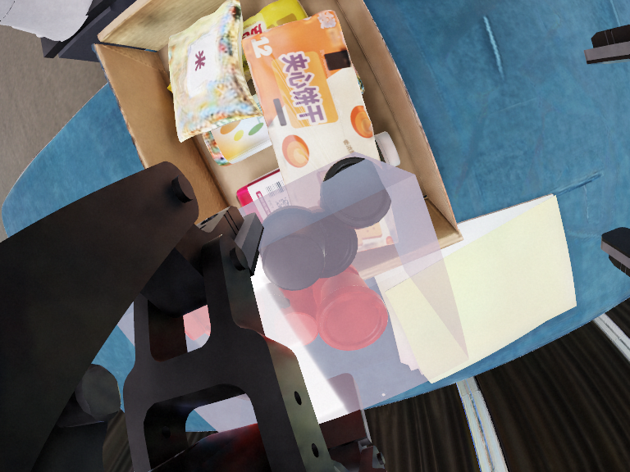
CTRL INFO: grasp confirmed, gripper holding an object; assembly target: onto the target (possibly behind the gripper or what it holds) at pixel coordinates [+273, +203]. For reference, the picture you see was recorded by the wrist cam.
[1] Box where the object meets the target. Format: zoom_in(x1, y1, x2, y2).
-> zoom_in(140, 90, 480, 430)
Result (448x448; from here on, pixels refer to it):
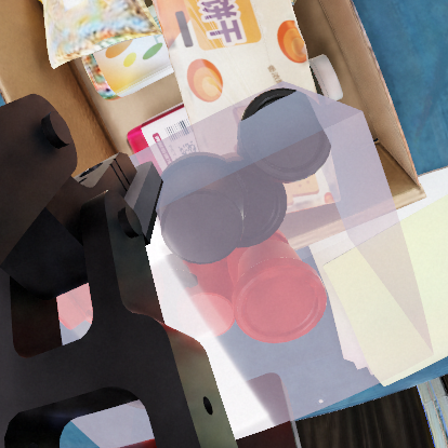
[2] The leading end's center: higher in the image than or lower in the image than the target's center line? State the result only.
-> Higher
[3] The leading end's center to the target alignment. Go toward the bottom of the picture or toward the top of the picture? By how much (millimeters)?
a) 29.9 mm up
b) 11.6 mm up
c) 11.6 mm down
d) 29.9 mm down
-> c
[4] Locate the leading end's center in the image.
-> (206, 218)
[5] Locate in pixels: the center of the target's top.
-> (175, 149)
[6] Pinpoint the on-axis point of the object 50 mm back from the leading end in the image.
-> (209, 278)
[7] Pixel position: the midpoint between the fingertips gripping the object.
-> (196, 298)
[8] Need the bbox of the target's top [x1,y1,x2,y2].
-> [129, 104, 215, 188]
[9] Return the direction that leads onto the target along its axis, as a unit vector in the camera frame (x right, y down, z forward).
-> [0.11, -0.34, 0.93]
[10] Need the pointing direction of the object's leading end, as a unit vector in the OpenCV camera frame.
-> [-0.07, -0.33, 0.94]
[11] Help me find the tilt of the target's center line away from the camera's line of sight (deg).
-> 20°
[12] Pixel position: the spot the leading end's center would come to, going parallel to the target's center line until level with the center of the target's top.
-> (239, 136)
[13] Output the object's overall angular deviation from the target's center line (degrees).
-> 10°
